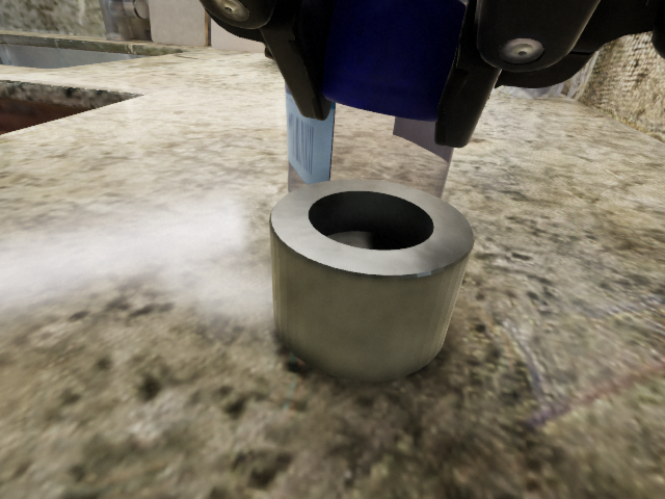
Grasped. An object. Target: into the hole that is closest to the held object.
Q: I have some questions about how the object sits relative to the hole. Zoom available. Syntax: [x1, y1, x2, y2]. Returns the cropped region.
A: [170, 0, 550, 380]
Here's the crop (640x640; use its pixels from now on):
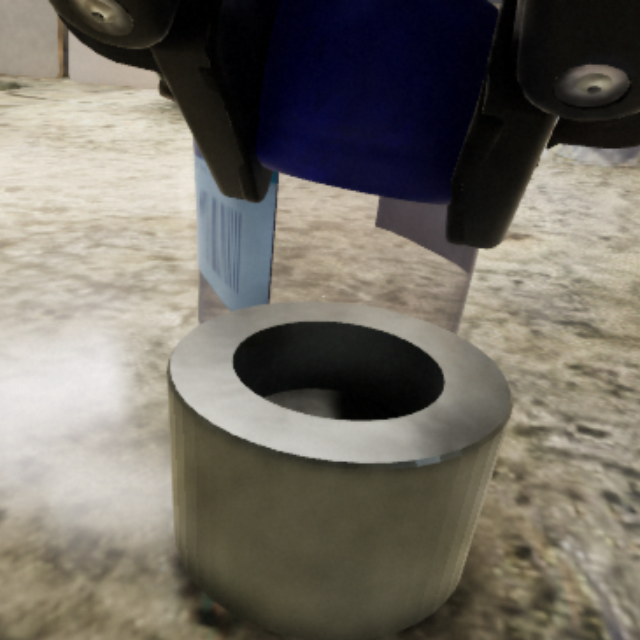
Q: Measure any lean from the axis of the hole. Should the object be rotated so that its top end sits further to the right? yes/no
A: no
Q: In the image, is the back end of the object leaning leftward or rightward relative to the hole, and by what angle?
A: Rightward, 7°
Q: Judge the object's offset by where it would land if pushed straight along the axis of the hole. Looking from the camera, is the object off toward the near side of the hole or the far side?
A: Far side
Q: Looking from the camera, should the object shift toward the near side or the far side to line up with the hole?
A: Near side
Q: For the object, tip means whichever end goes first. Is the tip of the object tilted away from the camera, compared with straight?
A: No
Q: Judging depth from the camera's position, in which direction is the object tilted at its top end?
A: Away from the camera's position
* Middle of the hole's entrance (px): (338,363)
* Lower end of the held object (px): (358,184)
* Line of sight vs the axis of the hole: 63 degrees
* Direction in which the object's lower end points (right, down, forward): [-0.19, 0.88, 0.44]
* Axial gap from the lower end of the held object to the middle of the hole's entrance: 24.8 mm
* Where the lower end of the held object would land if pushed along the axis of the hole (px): (339,343)
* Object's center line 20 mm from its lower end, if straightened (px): (379,15)
